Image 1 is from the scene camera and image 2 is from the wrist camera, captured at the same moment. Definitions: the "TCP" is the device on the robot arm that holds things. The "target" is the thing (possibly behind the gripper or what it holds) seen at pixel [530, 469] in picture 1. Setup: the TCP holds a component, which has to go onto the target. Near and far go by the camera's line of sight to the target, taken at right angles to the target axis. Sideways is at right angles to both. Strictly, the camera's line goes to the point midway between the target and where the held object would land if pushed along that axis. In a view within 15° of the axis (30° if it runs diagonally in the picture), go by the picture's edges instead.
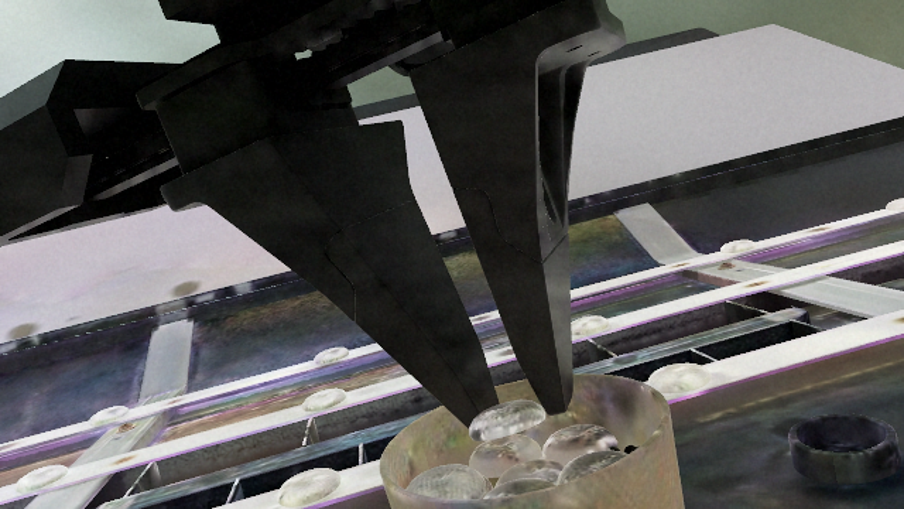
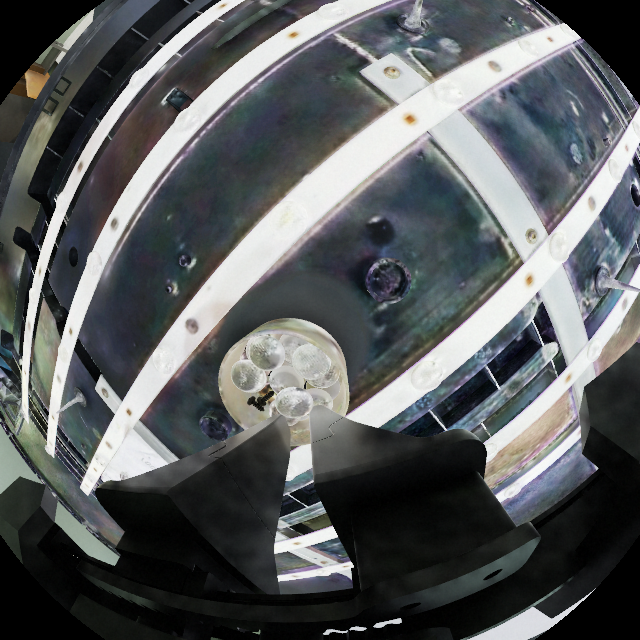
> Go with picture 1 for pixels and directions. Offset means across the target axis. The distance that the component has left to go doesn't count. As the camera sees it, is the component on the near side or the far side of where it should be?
the far side
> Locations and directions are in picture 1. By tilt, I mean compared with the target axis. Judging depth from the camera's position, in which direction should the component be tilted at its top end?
Toward the camera's position
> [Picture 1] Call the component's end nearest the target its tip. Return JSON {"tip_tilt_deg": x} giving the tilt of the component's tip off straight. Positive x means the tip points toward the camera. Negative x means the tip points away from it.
{"tip_tilt_deg": 11}
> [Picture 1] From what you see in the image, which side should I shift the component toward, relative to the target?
The right
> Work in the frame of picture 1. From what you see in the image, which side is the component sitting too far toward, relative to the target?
The left
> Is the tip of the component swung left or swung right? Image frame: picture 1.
It's swung right.
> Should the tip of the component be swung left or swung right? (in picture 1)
It should be swung left.
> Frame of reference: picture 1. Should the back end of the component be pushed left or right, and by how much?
Right, 4°
